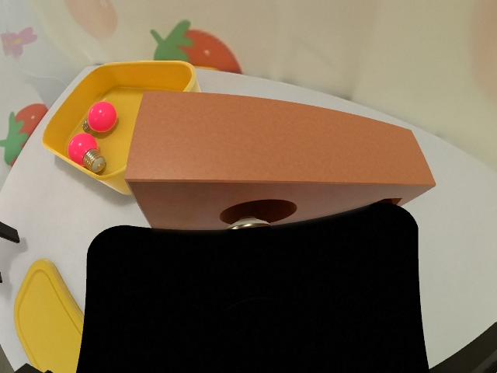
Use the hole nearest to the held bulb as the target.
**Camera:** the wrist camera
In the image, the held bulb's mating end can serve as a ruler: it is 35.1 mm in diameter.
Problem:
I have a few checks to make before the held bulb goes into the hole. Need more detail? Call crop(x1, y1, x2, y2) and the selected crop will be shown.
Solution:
crop(150, 130, 330, 310)
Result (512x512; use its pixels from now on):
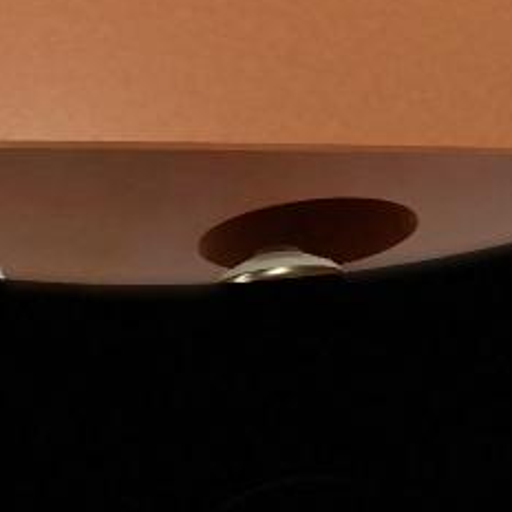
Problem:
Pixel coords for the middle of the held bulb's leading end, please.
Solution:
(276, 247)
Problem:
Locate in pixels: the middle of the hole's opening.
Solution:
(308, 240)
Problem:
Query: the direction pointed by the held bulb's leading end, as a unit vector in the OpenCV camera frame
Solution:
[-0.11, -0.92, 0.38]
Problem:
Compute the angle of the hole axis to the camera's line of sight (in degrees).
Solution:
72 degrees
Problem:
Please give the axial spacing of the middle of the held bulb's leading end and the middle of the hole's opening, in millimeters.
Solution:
1.1 mm
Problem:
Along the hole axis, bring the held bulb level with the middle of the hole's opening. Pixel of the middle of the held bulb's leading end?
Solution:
(275, 241)
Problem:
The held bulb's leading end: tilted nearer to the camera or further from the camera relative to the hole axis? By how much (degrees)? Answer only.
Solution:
nearer, 3 degrees
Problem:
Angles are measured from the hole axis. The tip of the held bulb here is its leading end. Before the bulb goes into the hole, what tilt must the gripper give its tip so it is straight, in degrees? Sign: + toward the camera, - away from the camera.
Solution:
-3°
